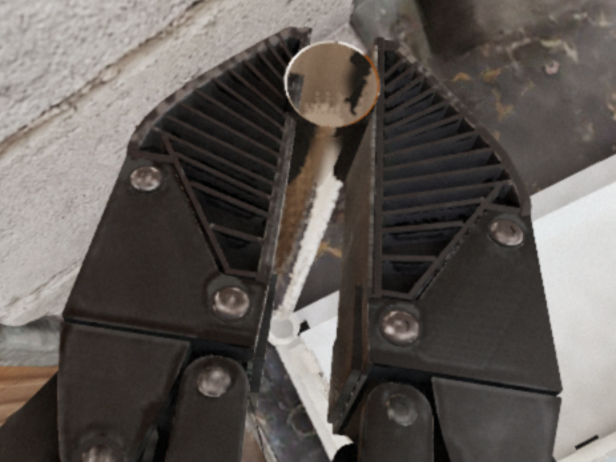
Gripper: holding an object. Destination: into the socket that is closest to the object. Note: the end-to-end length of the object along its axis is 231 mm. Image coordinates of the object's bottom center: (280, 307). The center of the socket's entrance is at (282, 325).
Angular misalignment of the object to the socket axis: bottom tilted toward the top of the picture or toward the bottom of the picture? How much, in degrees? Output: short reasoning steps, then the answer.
Bottom at (280, 307)
50 mm back along its center line: (283, 291)
If it were straight, that would be at (283, 294)
The difference has a component of 3.7 px toward the top of the picture
At about 2.05 px/mm, that's 3.7 / 2.05 = 1.8 mm
Its top leans asin(1.8 / 50) = 2° that way, so its bottom points toward the bottom of the picture
Answer: down, 2 deg
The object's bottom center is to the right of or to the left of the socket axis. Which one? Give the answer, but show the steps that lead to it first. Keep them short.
Bottom at (280, 307), socket at (282, 325)
Gap along the axis ≈ 19.3 mm
Pushed straight in, it lands at (278, 310)
Its miss has a component of 3.9 px to the left
Scale that way ≈ 1.65 px/mm
Offset = 3.9 / 1.65 = 2.4 mm
Answer: left
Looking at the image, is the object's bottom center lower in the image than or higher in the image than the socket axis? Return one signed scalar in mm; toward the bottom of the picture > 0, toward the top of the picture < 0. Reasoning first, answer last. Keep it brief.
Bottom at (280, 307), socket at (282, 325)
Gap along the axis ≈ 19.3 mm
Pushed straight in, it lands at (278, 310)
Its miss has a component of 14.6 px toward the top of the picture
Scale that way ≈ 1.65 px/mm
Offset = 14.6 / 1.65 = 8.8 mm
Answer: -8.8
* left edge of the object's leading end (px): (266, 307)
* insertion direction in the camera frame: [-0.01, 0.16, 0.99]
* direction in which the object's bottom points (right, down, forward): [-0.02, 0.19, 0.98]
